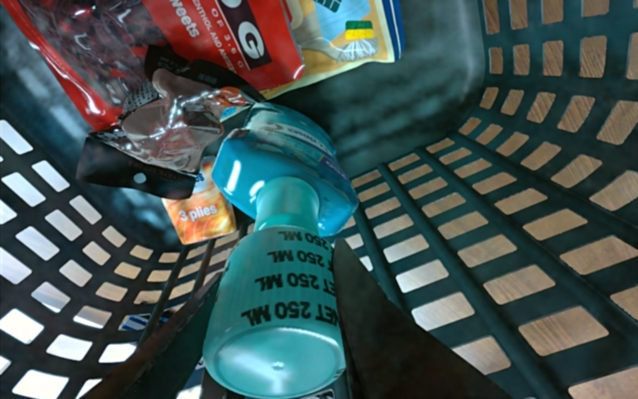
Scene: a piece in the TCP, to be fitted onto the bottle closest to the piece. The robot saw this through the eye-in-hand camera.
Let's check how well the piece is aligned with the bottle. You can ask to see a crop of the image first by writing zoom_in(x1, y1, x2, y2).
zoom_in(130, 119, 410, 399)
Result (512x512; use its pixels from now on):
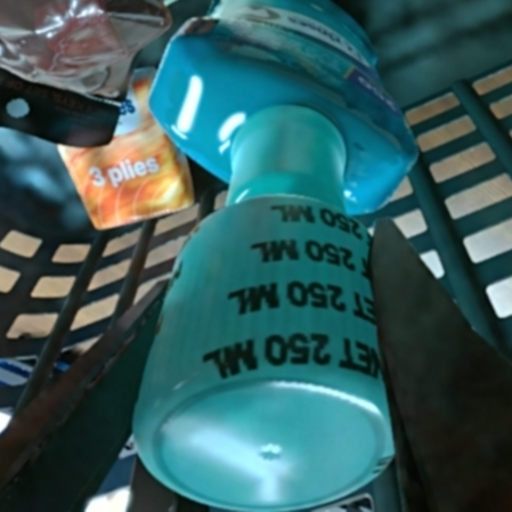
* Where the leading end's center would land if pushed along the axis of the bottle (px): (285, 218)
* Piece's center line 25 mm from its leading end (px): (272, 422)
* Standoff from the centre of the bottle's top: 15 mm
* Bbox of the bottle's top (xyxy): [222, 176, 347, 277]
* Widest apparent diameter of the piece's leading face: 204 px
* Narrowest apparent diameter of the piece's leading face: 151 px
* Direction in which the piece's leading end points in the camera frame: [-0.06, -0.49, 0.87]

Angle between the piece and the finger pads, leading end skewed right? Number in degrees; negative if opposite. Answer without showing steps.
1
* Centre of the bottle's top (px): (285, 229)
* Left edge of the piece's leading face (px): (178, 270)
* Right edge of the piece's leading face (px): (382, 275)
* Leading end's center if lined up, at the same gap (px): (283, 285)

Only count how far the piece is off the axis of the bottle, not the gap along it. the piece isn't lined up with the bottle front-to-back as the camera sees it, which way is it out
forward, toward the camera

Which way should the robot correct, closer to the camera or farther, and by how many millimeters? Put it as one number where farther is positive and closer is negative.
+3 mm

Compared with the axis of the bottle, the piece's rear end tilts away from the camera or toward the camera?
Away

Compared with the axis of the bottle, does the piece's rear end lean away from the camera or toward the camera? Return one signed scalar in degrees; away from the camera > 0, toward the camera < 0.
2
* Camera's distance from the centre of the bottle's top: 9.7 cm
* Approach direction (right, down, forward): [-0.08, -0.46, 0.88]
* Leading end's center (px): (282, 273)
